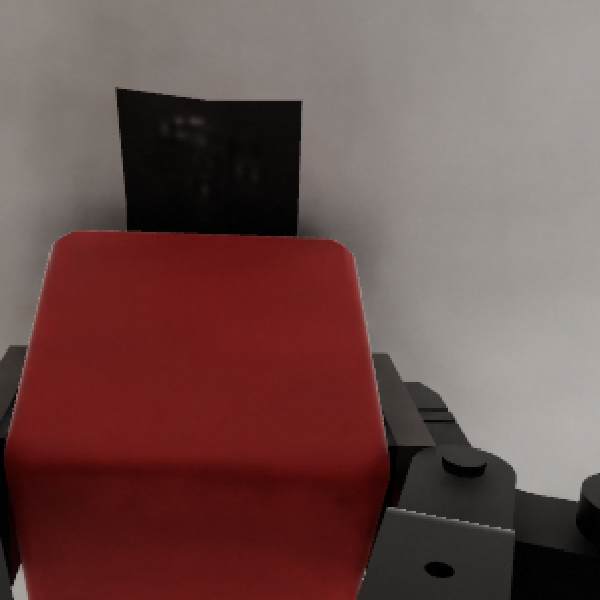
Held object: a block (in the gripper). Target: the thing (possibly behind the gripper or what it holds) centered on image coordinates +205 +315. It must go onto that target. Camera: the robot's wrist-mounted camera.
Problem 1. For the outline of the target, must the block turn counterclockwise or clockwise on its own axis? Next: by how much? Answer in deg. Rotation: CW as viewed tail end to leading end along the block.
counterclockwise, 1 degree

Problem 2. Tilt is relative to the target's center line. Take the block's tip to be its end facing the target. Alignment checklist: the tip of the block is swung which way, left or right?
left

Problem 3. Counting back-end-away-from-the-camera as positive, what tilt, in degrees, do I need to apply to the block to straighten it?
-2 degrees

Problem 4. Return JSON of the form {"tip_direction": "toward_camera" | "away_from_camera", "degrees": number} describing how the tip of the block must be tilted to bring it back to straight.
{"tip_direction": "away_from_camera", "degrees": 2}

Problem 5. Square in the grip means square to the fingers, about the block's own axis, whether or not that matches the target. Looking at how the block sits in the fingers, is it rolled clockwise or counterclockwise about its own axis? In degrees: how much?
clockwise, 1 degree

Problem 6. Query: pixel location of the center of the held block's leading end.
(199, 335)

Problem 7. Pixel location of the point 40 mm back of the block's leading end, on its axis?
(194, 527)

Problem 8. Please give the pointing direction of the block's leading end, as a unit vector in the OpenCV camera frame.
[0.02, -0.66, 0.75]

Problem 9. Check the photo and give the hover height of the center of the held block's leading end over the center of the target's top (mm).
6.7 mm

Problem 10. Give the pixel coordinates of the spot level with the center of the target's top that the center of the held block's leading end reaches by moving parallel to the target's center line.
(206, 313)
